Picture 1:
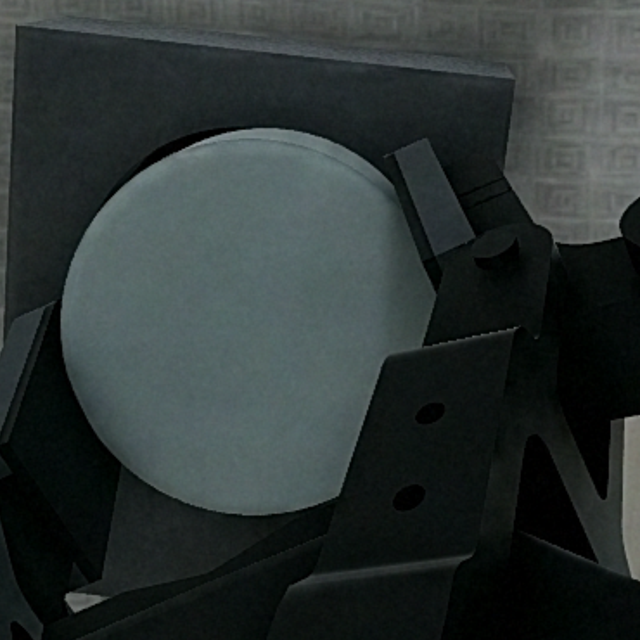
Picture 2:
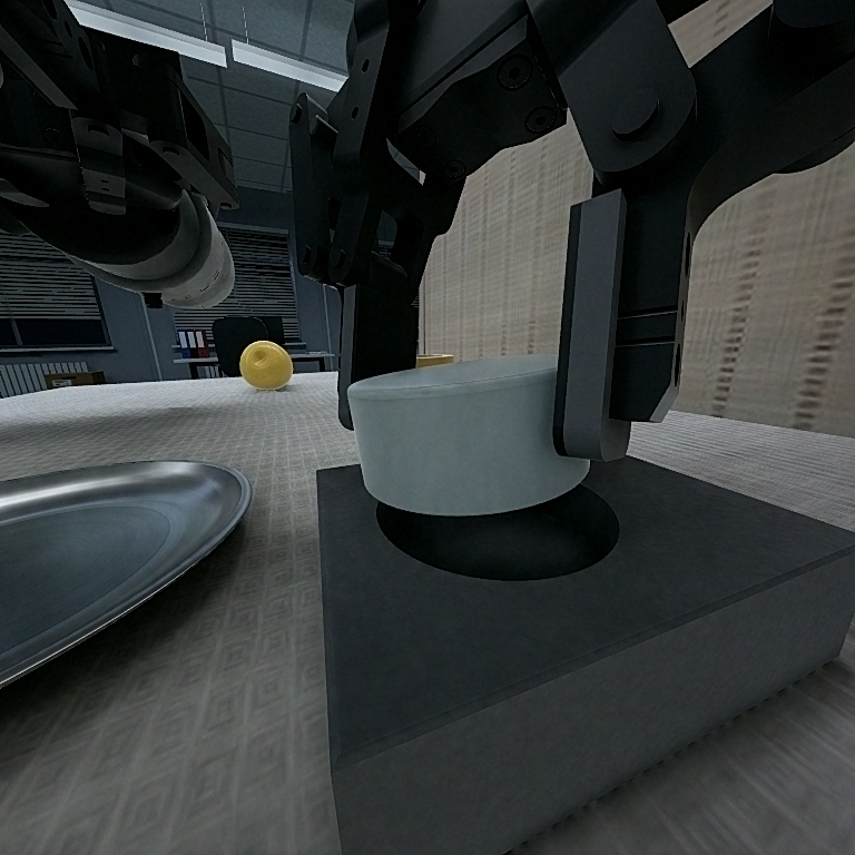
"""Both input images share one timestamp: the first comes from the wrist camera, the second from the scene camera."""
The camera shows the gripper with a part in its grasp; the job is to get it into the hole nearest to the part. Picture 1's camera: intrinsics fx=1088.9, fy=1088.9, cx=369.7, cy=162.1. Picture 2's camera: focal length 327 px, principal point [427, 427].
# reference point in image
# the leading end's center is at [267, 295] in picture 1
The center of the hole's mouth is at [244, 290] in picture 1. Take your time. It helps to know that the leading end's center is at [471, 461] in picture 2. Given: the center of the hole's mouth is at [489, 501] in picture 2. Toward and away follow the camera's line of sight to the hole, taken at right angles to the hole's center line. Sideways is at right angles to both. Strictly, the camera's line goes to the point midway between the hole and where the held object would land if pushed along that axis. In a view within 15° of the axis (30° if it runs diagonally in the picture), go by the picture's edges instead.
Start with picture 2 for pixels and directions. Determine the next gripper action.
Tilt the part's tail end 6 deg to the right, pivoting on its leading end. Move the part 5 mm to the right and 3 mm toward the viewer. Then push it straight in.
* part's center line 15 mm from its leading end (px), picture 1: [256, 319]
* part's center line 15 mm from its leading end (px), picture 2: [464, 400]
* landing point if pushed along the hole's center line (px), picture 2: [470, 494]
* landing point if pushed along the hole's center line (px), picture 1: [275, 278]
